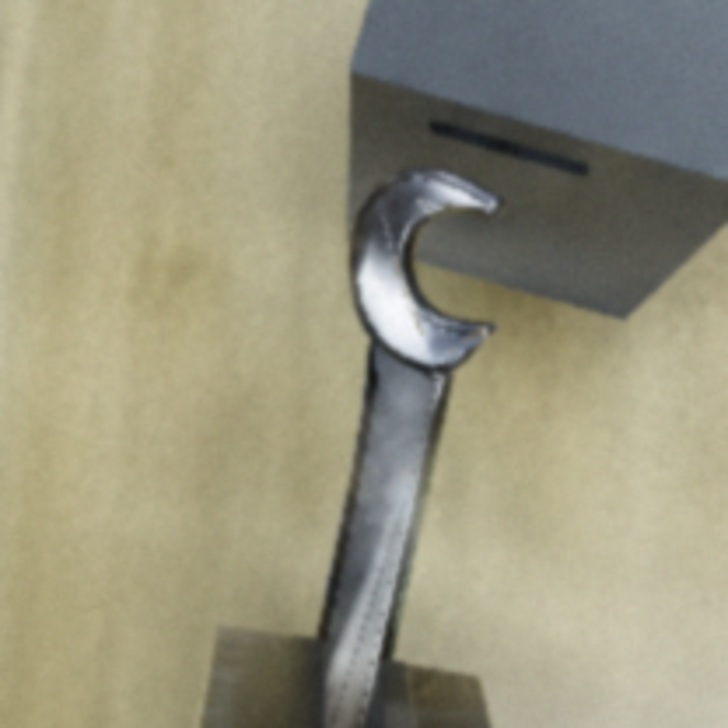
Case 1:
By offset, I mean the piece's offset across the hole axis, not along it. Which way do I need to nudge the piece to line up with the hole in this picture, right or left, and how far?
Right, 3.4 mm
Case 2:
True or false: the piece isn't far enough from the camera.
True
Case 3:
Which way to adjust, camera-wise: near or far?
Far.
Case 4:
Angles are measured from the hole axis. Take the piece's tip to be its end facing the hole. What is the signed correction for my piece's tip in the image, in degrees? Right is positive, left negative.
4.0°
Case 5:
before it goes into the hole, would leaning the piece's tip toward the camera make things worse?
yes
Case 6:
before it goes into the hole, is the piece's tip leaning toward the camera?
yes
